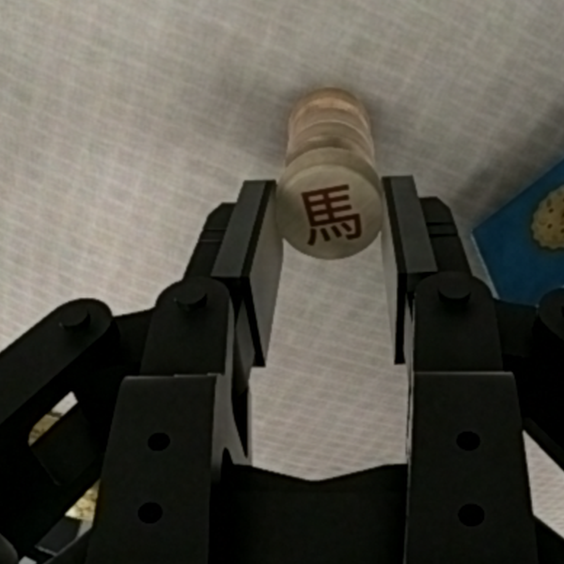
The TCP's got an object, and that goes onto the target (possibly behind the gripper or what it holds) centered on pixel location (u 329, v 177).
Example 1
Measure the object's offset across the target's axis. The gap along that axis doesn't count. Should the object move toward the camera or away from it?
away
